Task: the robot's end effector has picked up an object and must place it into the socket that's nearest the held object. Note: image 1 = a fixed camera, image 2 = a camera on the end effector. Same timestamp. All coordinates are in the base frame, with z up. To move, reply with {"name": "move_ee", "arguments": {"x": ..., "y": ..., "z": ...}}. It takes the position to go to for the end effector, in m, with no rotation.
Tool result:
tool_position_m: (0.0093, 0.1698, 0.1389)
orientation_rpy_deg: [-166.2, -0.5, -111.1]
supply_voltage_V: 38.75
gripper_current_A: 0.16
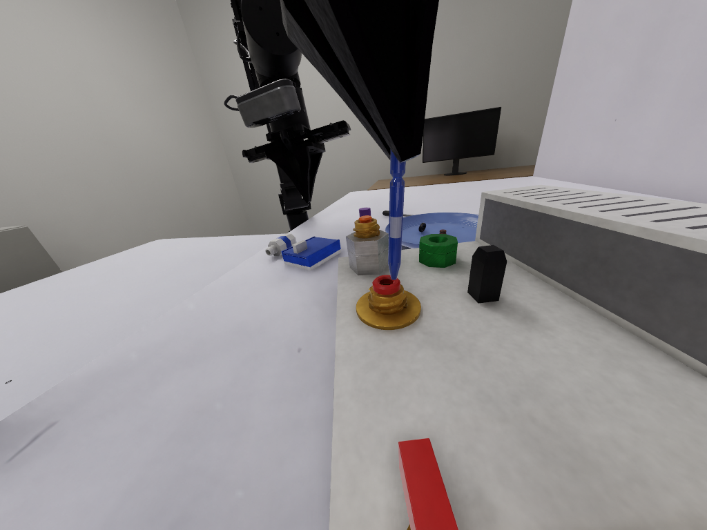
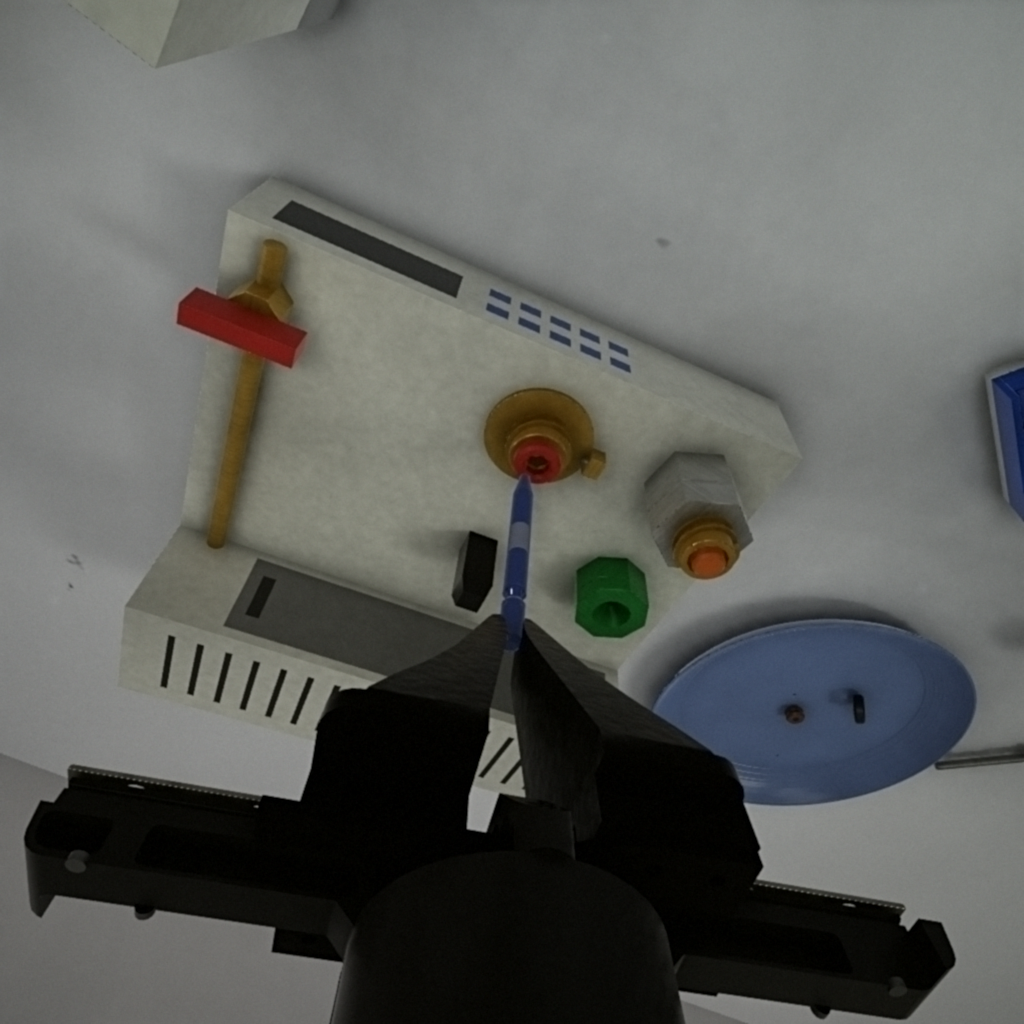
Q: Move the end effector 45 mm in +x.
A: {"name": "move_ee", "arguments": {"x": 0.0543, "y": 0.1698, "z": 0.1389}}
